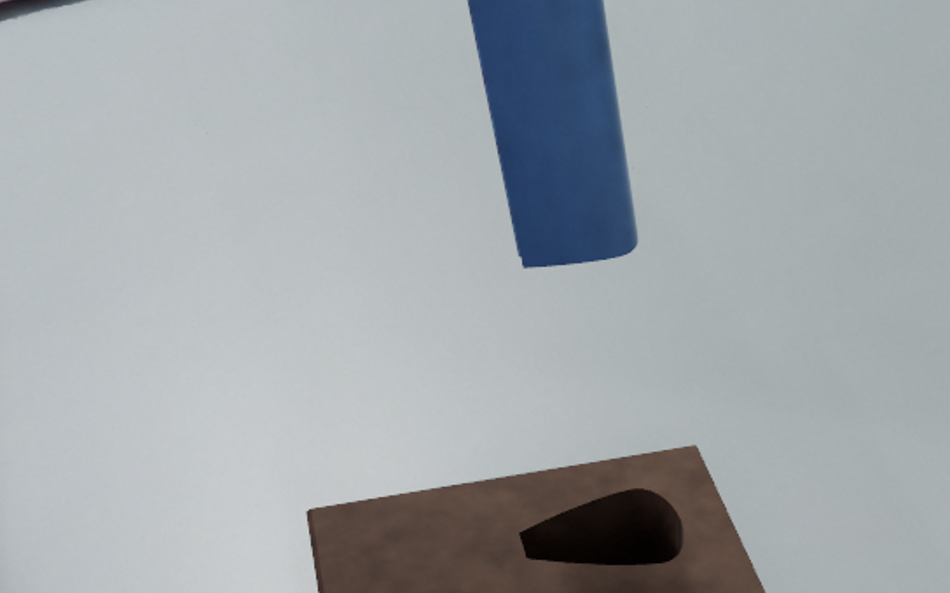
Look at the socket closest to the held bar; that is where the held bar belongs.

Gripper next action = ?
Swing the held bar's top 6° to the right, pivoting on its lower end. Shift the held bar 13 mm toward the viewer. Then push it straight in.
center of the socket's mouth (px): (601, 532)
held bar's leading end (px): (578, 246)
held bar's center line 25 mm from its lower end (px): (542, 38)
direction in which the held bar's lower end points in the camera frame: [0.23, 0.78, 0.59]
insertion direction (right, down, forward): [0.12, 0.80, 0.59]
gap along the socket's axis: 30 mm
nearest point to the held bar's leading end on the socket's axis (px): (594, 314)
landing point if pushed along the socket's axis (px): (586, 459)
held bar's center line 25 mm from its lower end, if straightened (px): (570, 32)
